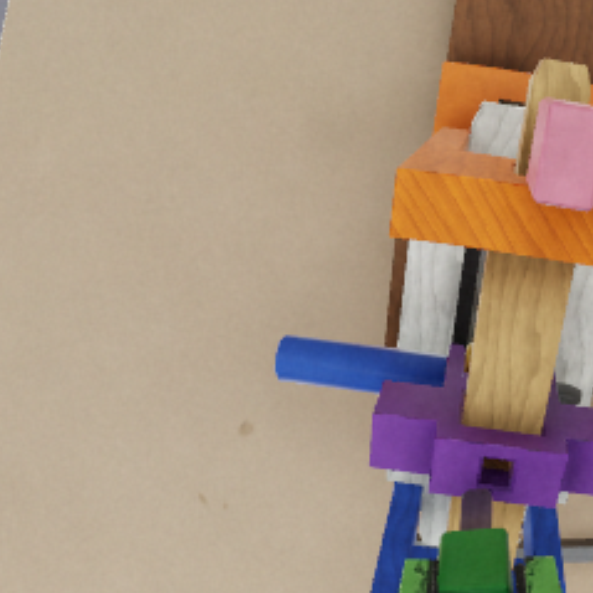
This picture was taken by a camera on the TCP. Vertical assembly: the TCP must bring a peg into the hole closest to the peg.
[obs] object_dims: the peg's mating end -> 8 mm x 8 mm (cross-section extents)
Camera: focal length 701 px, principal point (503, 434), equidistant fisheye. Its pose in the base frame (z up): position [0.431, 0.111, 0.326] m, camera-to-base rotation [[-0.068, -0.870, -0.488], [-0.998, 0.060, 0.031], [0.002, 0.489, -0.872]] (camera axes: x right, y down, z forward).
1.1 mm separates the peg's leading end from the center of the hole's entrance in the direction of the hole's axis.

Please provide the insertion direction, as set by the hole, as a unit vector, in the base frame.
[0.00, 0.00, -1.00]
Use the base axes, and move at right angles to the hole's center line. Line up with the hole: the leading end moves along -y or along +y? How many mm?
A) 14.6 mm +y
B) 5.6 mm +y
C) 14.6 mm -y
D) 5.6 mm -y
D
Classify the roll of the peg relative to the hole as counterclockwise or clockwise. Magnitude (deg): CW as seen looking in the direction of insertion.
counterclockwise, 13.3°
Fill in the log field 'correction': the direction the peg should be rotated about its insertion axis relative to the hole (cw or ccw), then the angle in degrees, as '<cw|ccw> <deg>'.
cw 13.3
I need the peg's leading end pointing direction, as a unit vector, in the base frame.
[-0.08, 0.02, -1.00]
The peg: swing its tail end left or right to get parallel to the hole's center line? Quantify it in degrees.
left, 0.7°
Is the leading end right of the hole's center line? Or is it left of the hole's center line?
left
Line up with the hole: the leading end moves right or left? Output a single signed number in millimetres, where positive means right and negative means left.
+4.9
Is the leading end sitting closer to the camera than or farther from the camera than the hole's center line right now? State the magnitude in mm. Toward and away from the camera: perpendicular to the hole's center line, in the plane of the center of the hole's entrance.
farther, 6.7 mm
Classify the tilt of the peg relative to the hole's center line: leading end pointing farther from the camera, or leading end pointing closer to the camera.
farther
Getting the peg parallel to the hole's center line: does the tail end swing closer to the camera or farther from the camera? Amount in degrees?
farther, 4.7°
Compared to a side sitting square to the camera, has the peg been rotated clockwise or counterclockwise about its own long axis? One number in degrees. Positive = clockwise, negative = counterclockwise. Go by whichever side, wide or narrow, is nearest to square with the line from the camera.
-7.0
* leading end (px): (478, 496)
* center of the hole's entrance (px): (497, 474)
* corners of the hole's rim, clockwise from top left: (482, 457), (516, 462), (511, 490), (477, 486)
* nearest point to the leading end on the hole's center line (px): (497, 476)
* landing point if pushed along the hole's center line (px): (478, 494)
